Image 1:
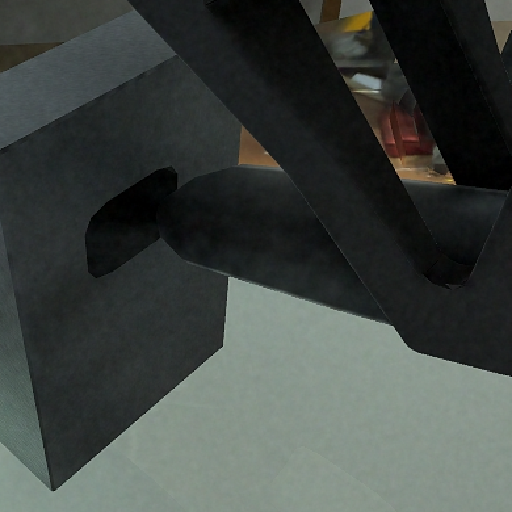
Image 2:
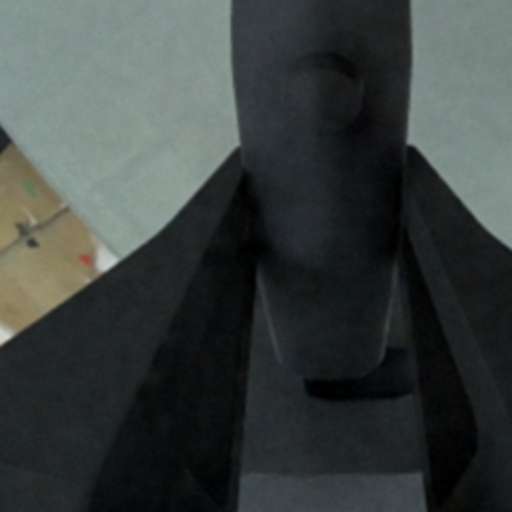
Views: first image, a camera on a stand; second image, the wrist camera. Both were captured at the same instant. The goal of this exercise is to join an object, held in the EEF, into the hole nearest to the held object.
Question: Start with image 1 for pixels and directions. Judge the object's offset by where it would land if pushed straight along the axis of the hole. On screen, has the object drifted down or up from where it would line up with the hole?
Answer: Up
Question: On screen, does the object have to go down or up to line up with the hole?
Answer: Down
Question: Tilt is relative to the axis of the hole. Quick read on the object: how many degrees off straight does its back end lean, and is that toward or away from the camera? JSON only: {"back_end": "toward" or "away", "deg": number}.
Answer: {"back_end": "toward", "deg": 9.3}
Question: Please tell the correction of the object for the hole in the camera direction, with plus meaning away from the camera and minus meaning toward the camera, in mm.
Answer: -3.0 mm
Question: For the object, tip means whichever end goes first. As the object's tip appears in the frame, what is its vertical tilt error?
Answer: Tip tilted down
